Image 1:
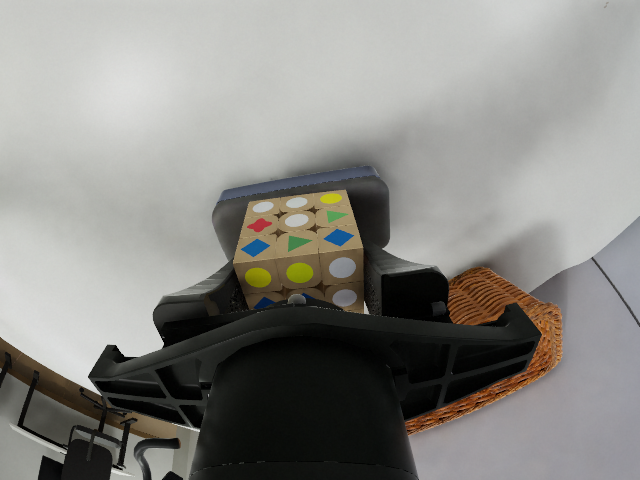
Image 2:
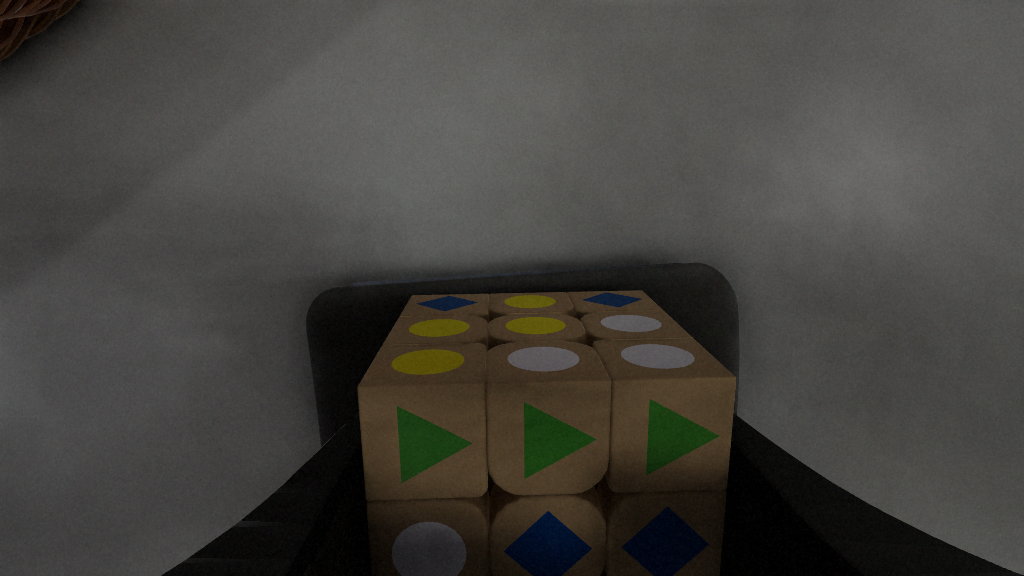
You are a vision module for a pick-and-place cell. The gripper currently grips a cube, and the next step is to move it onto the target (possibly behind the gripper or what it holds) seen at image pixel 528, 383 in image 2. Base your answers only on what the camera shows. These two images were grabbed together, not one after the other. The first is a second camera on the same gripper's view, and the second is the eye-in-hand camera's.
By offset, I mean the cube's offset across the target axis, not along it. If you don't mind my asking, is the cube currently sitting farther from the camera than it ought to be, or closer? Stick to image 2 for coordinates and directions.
farther

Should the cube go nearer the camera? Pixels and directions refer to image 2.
Yes

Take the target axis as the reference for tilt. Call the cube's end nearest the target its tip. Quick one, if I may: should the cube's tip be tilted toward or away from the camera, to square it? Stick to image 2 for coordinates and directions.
Away

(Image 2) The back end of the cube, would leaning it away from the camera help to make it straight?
No

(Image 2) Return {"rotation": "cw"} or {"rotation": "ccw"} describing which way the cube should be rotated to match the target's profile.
{"rotation": "ccw"}

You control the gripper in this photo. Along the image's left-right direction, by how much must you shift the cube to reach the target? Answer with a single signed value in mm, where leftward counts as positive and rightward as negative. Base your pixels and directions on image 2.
-1 mm
